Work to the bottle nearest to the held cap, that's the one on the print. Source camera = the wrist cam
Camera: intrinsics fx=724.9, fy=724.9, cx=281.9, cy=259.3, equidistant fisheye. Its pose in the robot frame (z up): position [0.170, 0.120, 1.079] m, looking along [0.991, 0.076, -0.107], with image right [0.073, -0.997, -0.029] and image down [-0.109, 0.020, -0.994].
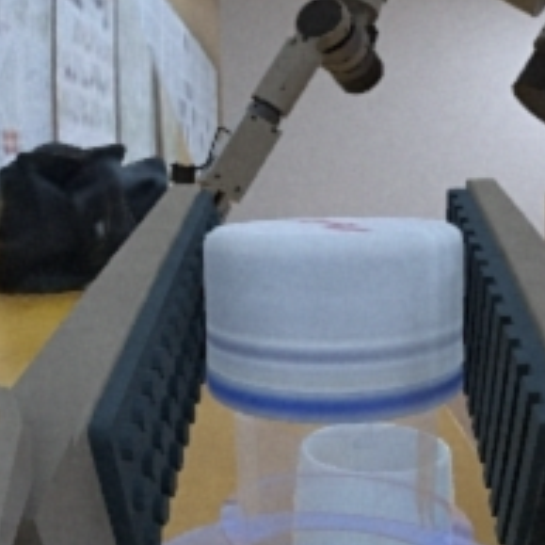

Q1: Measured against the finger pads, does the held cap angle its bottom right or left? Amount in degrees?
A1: 0°
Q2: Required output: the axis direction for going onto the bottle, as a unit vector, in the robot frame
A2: [0.00, 0.00, -1.00]
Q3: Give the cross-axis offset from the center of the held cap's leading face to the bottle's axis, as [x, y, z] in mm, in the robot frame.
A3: [1.6, 0.1, 0.0]
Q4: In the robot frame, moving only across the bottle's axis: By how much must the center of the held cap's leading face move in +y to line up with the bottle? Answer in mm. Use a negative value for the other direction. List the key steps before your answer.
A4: Move right ≈ -0.1 mm, along [0.01, -1.00, 0.00]
Move away from the camera ≈ 1.6 mm, along [1.00, 0.01, 0.00]
y: -0.1 × -1.0 + 1.6 × 0.01 = 0.1 mm
Answer: +0.1
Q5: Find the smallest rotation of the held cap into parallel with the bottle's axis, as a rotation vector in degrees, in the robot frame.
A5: [0, 0, 0]
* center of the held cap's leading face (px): (335, 382)
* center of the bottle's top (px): (335, 403)
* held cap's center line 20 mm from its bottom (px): (333, 231)
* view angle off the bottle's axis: 72°
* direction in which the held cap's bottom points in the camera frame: [0.03, 0.99, 0.12]
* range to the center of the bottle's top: 9.9 cm
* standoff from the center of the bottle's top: 3.5 mm
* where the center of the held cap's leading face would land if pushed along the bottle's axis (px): (335, 407)
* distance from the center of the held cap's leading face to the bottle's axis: 1.6 mm
